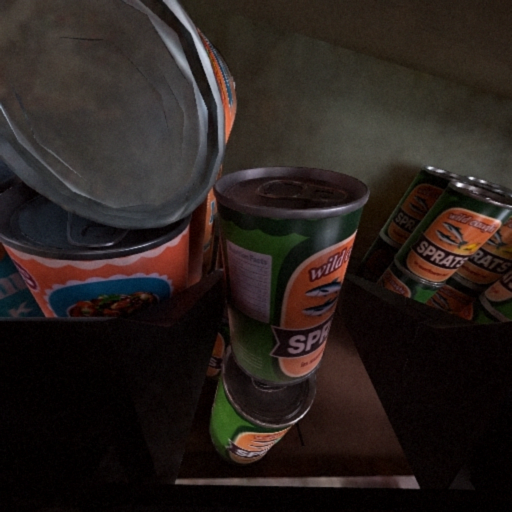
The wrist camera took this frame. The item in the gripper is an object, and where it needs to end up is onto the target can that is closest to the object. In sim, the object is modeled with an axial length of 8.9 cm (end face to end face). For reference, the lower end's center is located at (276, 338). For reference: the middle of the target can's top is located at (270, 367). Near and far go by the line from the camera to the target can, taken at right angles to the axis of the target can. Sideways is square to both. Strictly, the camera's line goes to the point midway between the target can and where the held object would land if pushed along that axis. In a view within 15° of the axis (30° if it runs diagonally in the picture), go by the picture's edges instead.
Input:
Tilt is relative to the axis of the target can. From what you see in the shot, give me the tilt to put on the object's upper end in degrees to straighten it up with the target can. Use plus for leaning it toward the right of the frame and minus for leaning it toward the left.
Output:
13°

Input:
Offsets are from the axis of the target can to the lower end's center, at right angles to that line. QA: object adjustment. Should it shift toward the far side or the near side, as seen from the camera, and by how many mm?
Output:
Near side, 12.4 mm

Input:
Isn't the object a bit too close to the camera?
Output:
No

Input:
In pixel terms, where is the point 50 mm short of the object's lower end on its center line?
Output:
(281, 269)

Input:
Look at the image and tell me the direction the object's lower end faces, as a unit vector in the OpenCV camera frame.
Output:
[0.00, 0.83, 0.55]

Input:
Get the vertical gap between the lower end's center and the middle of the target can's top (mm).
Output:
8.8 mm

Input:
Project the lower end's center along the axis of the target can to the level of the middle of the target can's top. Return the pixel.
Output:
(272, 346)
